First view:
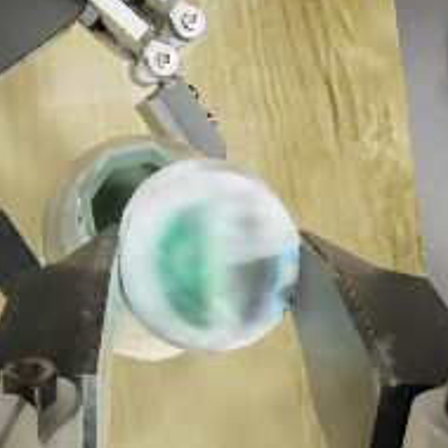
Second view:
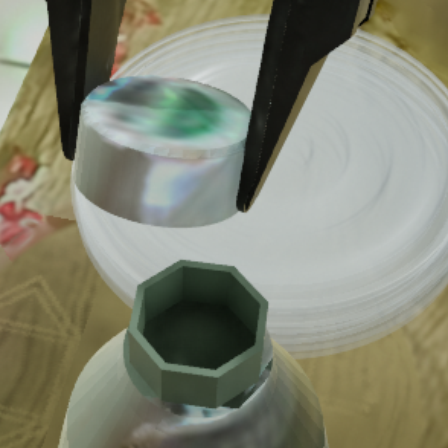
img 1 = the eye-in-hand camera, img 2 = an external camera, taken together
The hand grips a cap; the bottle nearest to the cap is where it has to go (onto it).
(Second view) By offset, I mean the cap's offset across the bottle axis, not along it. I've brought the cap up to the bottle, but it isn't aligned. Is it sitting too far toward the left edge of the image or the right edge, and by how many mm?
The left edge, 7 mm

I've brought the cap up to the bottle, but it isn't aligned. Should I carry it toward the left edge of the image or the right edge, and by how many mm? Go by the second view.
The right edge, 7 mm

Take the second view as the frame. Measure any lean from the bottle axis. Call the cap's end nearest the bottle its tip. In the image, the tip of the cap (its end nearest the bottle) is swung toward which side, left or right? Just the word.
left

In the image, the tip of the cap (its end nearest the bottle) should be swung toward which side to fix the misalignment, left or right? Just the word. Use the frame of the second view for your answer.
right

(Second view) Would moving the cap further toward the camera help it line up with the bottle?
Yes

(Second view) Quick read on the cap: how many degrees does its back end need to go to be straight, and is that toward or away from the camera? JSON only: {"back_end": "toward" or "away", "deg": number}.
{"back_end": "toward", "deg": 23}
